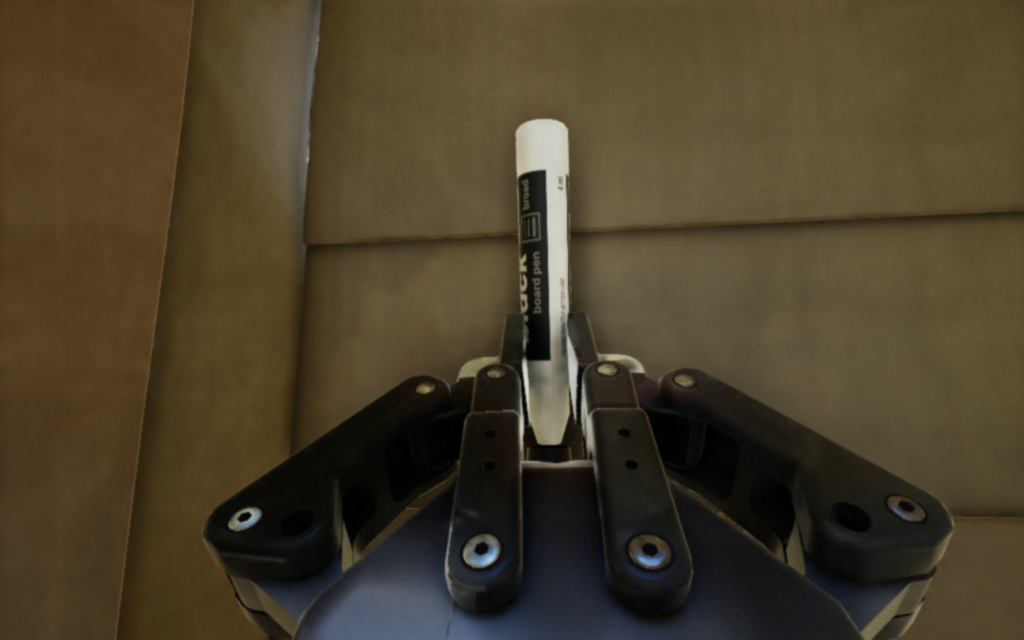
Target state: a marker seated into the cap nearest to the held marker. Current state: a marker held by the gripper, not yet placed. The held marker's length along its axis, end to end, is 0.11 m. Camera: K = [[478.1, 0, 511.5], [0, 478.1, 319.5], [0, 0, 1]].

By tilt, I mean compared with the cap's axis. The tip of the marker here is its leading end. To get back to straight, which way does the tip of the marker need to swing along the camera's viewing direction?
Toward the camera
